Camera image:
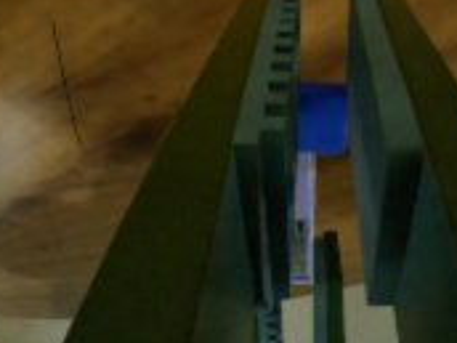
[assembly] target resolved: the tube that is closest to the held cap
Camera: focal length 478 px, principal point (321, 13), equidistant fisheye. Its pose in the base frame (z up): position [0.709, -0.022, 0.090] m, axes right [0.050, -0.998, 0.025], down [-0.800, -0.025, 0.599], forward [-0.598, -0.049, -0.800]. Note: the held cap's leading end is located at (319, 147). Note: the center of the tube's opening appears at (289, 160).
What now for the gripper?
Swing the held cap's tail end 17° closer to the camera, pivoting on its leading end. Twist it 3° counterclockwise, as seen from its tail end. Move the held cap 6.0 mm left and 4.4 mm farther from the camera. Then slide it straight in.
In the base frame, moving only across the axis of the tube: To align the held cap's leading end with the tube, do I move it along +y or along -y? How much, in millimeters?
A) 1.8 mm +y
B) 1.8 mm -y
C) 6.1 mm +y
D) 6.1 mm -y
C
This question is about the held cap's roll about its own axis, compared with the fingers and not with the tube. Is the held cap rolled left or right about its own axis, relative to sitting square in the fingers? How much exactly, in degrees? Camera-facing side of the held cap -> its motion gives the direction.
left, 2°
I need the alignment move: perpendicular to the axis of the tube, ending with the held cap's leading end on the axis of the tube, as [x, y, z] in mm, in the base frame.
[-0.1, 6.1, -4.3]
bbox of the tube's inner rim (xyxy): [265, 153, 312, 168]
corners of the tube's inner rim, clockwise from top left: (266, 153), (312, 153), (312, 168), (265, 168)
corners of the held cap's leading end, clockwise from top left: (295, 141), (345, 142), (345, 154), (293, 152)
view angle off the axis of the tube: 35°
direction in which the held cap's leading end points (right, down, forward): [-0.02, 0.93, 0.36]
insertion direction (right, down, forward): [-0.01, 0.79, 0.61]
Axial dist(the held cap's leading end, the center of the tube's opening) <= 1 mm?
no
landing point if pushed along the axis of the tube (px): (319, 178)
